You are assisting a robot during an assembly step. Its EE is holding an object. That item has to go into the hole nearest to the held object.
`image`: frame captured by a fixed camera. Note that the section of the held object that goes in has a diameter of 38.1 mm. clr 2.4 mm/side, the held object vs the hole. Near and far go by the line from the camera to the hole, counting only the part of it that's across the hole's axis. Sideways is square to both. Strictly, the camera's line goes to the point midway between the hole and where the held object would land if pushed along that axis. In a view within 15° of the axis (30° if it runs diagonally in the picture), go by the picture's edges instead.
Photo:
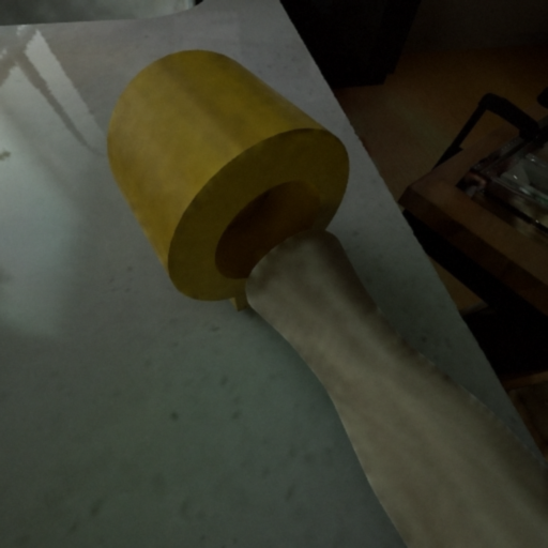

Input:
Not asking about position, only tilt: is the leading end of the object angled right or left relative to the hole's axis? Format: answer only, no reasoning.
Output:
Right
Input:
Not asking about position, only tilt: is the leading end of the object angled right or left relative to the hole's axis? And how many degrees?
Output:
Right, 2 deg
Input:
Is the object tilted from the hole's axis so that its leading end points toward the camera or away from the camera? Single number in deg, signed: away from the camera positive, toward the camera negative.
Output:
-3
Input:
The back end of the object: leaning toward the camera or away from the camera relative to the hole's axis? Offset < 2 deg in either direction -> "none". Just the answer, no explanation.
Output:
Away
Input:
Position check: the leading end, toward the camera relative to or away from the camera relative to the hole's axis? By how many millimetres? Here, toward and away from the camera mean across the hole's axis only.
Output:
Away, 7.2 mm
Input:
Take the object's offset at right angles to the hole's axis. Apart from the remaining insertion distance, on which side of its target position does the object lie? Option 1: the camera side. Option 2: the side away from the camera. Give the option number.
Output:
2
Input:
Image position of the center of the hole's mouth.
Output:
(271,236)
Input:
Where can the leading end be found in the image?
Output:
(284,260)
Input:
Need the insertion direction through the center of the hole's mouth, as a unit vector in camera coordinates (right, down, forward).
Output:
[-0.58, -0.73, 0.37]
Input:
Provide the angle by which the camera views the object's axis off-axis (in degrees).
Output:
70 deg
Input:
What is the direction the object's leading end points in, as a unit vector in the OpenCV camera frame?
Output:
[-0.56, -0.76, 0.32]
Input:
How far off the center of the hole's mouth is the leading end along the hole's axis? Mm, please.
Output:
7.1 mm
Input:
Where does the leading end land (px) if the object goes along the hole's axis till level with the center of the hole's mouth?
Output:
(273,247)
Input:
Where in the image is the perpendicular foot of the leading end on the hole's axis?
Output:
(283,250)
